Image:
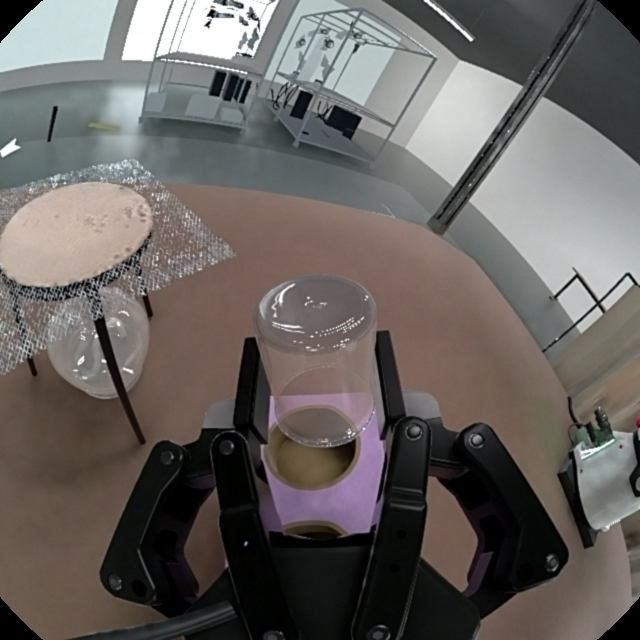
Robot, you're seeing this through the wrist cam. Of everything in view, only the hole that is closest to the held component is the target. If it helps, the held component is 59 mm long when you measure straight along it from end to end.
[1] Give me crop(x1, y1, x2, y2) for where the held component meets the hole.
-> crop(180, 210, 470, 500)
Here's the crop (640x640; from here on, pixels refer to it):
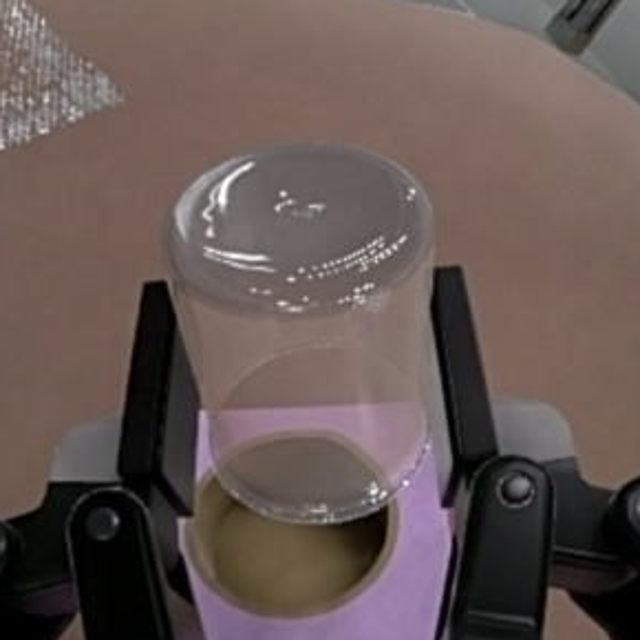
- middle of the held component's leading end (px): (319, 423)
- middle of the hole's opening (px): (291, 516)
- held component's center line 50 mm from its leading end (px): (299, 241)
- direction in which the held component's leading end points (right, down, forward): [0.08, 0.79, 0.60]
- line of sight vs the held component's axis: 37°
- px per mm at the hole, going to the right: 3.9
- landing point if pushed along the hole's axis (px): (330, 496)
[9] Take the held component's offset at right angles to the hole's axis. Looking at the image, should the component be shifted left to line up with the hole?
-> Yes
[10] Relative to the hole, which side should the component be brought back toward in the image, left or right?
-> Left
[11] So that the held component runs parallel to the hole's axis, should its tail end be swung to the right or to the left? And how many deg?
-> left, 1°
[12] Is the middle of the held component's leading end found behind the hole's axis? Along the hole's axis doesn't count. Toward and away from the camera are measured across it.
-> yes
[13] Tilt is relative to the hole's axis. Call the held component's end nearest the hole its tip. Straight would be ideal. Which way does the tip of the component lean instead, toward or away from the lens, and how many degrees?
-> Toward the lens, 2°
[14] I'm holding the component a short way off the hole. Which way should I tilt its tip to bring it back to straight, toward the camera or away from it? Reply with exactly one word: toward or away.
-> away
